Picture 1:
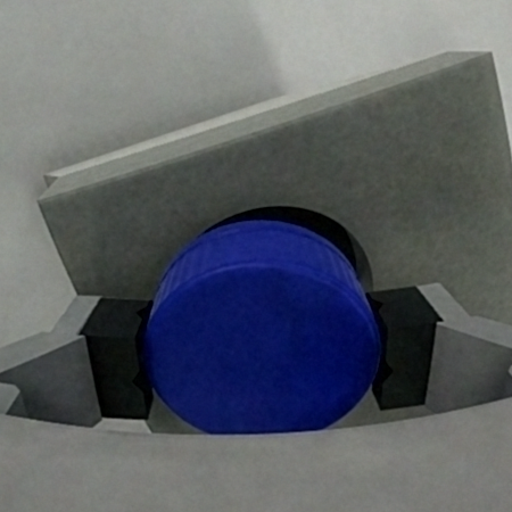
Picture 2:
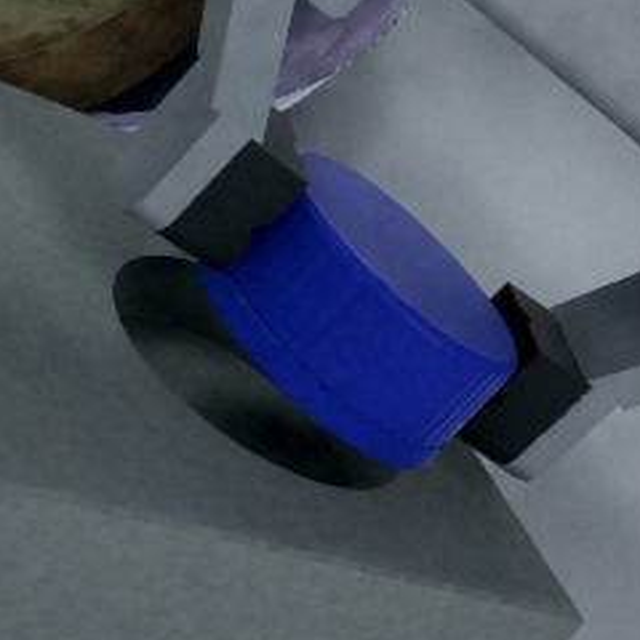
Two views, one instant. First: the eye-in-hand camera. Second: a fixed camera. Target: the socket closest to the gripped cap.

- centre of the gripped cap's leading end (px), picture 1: (259, 314)
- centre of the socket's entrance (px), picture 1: (272, 305)
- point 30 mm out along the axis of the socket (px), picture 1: (309, 392)
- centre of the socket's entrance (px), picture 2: (261, 366)
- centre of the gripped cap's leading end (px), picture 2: (314, 351)
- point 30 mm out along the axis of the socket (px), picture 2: (392, 188)
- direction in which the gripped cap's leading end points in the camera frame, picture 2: [-0.66, 0.70, 0.27]
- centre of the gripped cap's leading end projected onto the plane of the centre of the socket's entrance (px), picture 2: (287, 386)
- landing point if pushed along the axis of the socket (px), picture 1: (254, 299)

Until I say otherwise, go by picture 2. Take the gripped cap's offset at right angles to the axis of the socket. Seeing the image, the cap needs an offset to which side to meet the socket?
The left

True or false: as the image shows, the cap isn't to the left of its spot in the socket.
True

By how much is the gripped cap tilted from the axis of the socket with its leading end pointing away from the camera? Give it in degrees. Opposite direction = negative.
-4

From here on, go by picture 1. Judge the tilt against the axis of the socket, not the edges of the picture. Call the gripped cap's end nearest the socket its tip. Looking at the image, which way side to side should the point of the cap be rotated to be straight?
Left

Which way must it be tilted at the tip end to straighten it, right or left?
left
